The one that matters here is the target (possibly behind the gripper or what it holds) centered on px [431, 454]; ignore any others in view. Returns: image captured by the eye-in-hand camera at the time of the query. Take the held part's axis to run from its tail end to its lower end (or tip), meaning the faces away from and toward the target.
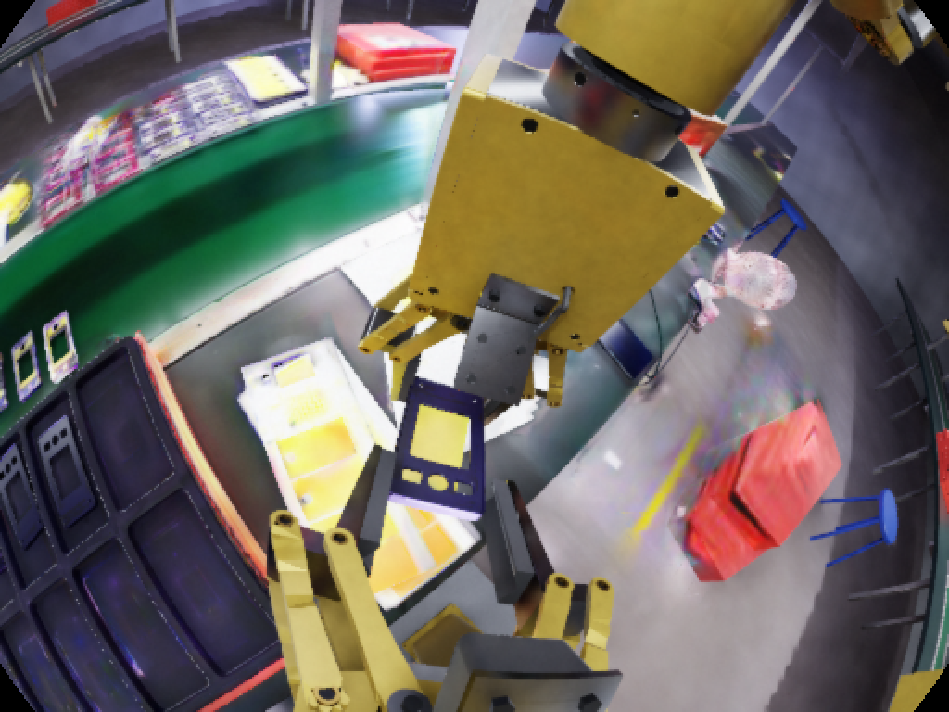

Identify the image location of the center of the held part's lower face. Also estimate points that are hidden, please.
[440, 443]
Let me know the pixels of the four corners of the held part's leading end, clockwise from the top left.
[410, 381], [481, 401], [481, 523], [382, 500]
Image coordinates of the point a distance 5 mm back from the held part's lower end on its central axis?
[442, 437]
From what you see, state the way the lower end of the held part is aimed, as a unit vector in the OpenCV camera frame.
[-0.34, 0.80, 0.50]
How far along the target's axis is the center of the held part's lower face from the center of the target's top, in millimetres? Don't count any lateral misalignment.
Unclear from this far: probably 32 to 60 mm. A closer look would help.
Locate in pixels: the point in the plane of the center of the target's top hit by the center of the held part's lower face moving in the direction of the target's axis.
[429, 457]
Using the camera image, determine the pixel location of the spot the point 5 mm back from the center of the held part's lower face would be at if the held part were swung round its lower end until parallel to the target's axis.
[442, 441]
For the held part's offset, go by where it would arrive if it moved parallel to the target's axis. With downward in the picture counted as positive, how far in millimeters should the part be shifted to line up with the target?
-3 mm
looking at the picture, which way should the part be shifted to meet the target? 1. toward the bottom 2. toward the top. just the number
2
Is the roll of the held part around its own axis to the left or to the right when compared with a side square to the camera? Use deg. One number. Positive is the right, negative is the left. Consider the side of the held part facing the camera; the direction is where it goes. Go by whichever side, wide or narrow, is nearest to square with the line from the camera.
11.4
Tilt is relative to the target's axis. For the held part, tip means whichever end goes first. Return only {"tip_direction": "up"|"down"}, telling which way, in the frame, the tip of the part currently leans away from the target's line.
{"tip_direction": "down"}
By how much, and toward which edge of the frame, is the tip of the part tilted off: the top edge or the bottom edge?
28.5° toward the bottom edge
